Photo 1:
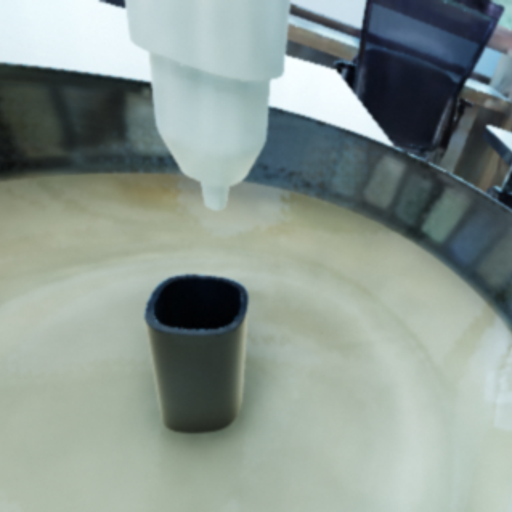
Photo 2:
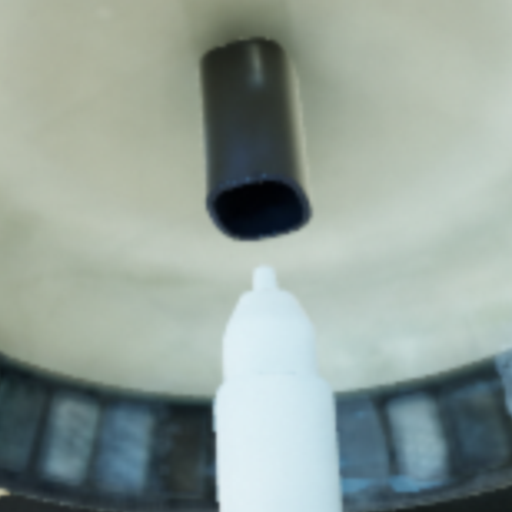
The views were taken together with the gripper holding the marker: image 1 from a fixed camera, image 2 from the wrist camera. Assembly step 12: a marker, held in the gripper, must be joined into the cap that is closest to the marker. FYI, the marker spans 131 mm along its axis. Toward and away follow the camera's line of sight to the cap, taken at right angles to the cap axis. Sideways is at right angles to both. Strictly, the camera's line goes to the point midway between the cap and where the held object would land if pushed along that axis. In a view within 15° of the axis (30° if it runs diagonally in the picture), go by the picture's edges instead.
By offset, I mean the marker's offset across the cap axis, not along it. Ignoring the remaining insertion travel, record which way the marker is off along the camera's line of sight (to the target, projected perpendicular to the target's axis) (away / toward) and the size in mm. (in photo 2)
Toward, 7 mm

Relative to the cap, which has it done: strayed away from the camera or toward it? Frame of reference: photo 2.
toward

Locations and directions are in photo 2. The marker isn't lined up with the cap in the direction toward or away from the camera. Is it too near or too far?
Too near
